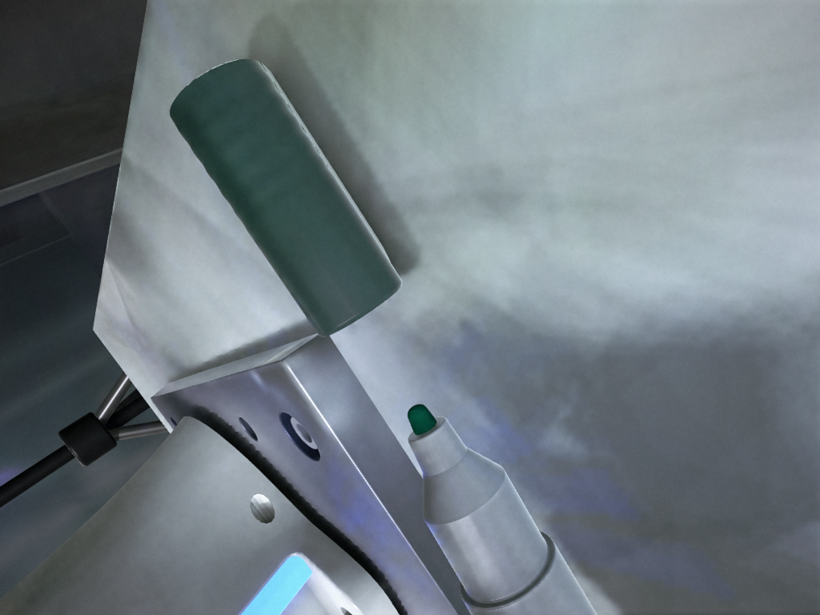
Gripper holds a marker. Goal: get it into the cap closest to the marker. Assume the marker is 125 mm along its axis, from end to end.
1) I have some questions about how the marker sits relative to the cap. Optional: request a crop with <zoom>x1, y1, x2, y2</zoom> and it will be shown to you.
<zoom>230, 280, 560, 610</zoom>
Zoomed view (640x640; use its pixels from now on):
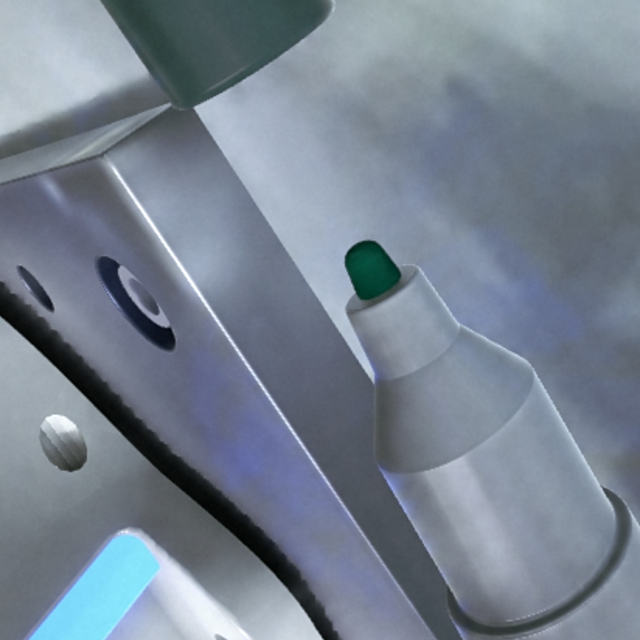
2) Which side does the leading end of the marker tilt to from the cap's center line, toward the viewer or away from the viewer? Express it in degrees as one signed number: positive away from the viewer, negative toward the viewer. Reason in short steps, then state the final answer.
Leading end at (356, 244)
30 mm back along its center line: (533, 551)
If it were straight, that would be at (542, 522)
The difference has a component of 20.1 px toward the viewer
At about 7.89 px/mm, that's 20.1 / 7.89 = 2.5 mm
Its rear end leans asin(2.5 / 30) = 5° that way, so its leading end points away from the viewer
Final answer: 5
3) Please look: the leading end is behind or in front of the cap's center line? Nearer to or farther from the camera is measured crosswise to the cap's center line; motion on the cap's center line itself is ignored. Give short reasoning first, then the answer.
Leading end at (356, 244), cap at (257, 57)
Gap along the axis ≈ 16.1 mm
Pushed straight in, it lands at (247, 81)
Its miss has a component of 14.2 px toward the viewer
Scale that way ≈ 1.41 px/mm
Offset = 14.2 / 1.41 = 10.1 mm
Final answer: In front
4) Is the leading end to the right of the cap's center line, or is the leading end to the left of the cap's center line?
Left
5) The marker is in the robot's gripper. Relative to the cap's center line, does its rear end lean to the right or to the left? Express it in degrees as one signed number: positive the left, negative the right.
4
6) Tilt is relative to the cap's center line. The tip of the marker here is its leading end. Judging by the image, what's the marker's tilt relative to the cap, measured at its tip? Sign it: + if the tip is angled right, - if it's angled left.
4°
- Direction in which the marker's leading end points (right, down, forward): [-0.49, -0.87, -0.07]
